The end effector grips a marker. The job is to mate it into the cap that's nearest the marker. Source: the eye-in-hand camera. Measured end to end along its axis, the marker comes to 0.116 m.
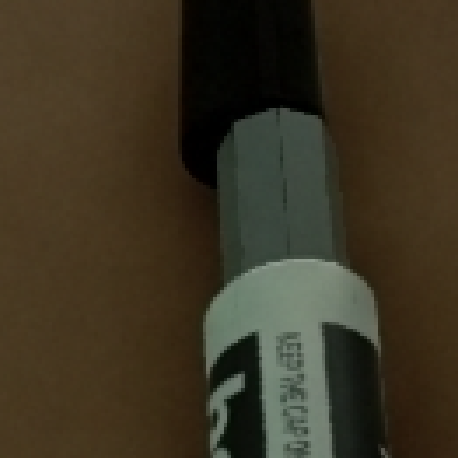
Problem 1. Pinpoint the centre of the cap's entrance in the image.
(253, 146)

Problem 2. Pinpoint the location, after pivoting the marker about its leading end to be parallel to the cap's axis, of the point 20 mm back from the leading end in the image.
(284, 293)

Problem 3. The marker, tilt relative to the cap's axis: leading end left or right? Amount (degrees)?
0.7° left

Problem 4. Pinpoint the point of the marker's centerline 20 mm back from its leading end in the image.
(286, 283)

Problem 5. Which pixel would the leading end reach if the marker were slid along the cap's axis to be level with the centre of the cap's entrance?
(274, 122)

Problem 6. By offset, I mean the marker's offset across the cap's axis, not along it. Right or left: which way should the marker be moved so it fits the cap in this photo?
left

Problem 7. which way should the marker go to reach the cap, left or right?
left

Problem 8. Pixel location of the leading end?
(276, 151)

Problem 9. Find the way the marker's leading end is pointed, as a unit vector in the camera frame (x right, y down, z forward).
[0.01, -0.85, 0.53]

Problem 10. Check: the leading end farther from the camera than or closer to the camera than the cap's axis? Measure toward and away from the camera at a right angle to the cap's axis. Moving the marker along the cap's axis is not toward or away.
closer

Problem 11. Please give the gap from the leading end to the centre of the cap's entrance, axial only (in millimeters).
4.2

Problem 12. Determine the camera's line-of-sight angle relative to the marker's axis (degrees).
44.8

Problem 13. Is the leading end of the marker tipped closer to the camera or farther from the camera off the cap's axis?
farther

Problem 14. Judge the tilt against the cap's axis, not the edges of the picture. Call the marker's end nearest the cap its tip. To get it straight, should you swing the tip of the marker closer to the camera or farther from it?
closer
